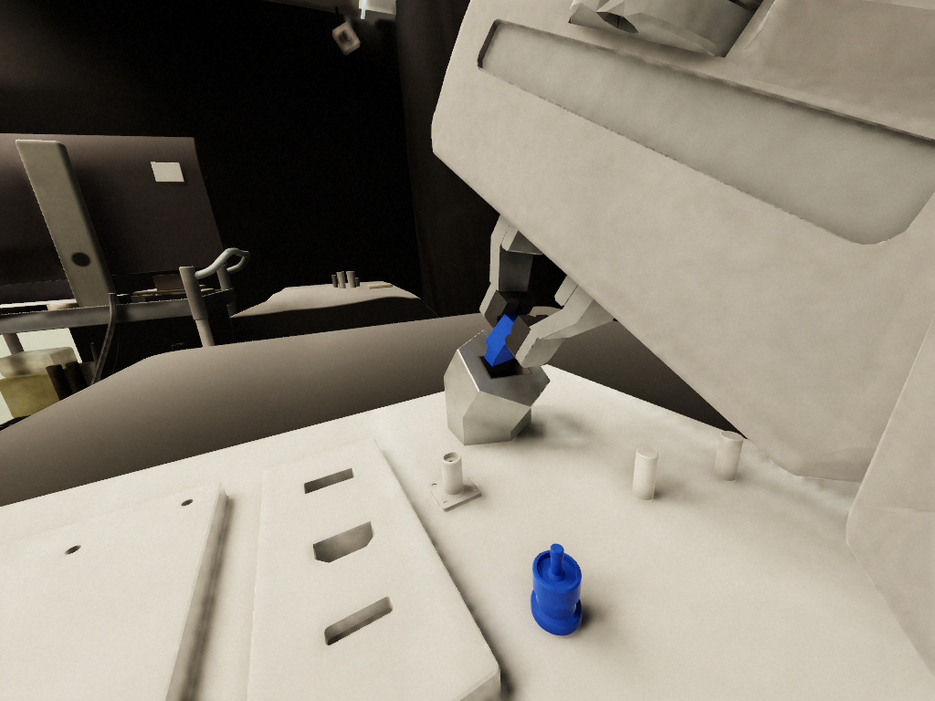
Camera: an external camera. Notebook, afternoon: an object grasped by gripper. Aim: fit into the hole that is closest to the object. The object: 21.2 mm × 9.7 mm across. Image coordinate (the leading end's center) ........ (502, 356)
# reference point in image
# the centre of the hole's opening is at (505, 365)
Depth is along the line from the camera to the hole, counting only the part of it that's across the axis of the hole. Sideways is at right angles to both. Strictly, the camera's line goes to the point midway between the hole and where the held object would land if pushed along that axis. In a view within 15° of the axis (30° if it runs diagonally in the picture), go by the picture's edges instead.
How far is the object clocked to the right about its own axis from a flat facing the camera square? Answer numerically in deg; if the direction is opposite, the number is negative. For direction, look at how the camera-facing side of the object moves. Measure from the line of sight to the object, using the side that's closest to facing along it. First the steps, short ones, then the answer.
Across its leading end, its midline runs from (498, 352) to (506, 361)
Square to the camera, that would run from (496, 353) to (508, 359)
So it's rolled about 35° to the left
So: -35

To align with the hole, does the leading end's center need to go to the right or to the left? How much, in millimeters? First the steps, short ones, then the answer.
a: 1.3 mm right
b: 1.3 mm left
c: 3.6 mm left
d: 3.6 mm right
Leading end at (502, 356), hole at (505, 365)
Gap along the axis ≈ 7.6 mm
Pushed straight in, it lands at (496, 366)
Its miss has a component of 7.1 px to the left
Scale that way ≈ 1.95 px/mm
Offset = 7.1 / 1.95 = 3.6 mm
So: d

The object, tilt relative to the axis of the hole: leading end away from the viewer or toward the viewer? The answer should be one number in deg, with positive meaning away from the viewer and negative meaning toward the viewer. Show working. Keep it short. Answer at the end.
If it were straight, the object would be seen about 52° from end-on
It's seen about 49° from end-on
Its rear end leans 52 - 49 = 3° toward the viewer, so its leading end points away from the viewer
So: 3

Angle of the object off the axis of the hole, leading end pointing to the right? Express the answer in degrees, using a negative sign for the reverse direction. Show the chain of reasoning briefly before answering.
Leading end at (502, 356)
10 mm back along its center line: (508, 342)
If it were straight, that would be at (511, 342)
The difference has a component of 2.4 px to the left
At about 2.11 px/mm, that's 2.4 / 2.11 = 1.1 mm
Its rear end leans asin(1.1 / 10) = 6° that way, so its leading end points to the right
So: 6

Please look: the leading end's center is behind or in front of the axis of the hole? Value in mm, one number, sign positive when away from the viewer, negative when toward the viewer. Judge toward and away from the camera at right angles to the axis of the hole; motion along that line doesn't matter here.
-5.0

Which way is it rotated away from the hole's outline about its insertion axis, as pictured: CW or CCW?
CCW

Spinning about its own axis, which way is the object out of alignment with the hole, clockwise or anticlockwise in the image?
It's out anticlockwise.
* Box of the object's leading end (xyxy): [483, 347, 519, 366]
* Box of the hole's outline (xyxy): [479, 353, 530, 378]
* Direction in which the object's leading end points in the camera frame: [-0.23, 0.70, 0.68]
